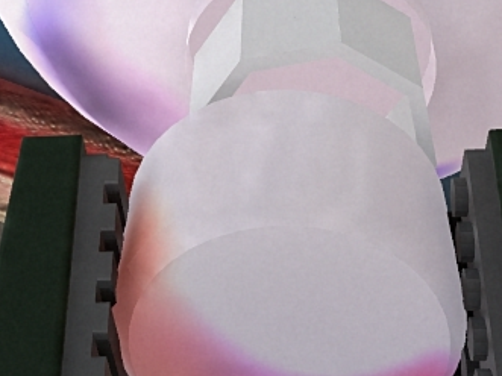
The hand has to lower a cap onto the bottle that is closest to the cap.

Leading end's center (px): [288, 218]
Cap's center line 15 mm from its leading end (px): [291, 339]
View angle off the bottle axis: 37 degrees
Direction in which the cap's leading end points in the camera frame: [-0.03, -0.49, 0.87]
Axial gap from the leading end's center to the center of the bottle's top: 5.2 mm
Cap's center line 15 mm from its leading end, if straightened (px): [290, 344]
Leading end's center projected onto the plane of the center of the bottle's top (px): [288, 182]

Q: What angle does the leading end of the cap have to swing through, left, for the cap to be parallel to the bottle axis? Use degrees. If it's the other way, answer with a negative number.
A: 0

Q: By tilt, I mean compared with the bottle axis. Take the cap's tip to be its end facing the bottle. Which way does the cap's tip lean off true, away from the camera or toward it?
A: Away

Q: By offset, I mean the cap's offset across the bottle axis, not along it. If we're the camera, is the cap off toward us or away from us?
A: away from us

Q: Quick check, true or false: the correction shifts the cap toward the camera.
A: True
